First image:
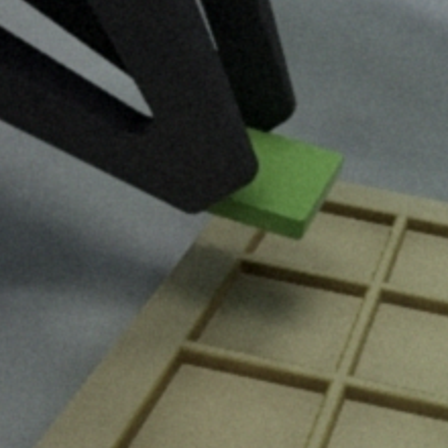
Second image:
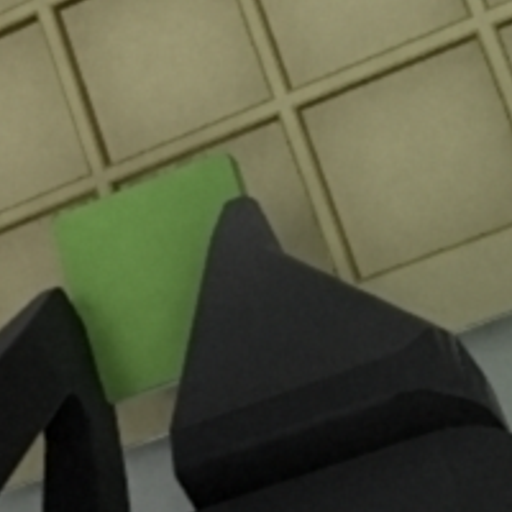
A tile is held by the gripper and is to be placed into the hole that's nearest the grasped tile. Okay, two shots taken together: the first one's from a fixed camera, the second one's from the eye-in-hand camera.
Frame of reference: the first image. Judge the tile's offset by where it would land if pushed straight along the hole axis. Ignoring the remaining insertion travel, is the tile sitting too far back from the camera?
Yes.
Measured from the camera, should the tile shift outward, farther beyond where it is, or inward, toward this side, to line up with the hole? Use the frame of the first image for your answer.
Inward
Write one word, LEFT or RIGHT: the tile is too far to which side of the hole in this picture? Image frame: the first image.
LEFT
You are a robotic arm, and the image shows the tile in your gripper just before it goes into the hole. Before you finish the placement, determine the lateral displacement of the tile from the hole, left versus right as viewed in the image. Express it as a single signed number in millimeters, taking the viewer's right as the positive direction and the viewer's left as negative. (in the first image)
-6.3 mm
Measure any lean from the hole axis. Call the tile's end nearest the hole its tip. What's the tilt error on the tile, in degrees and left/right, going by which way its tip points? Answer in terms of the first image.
6° left
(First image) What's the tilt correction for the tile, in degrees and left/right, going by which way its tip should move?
6° right
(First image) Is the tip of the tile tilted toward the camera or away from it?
away
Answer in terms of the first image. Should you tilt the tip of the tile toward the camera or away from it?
toward
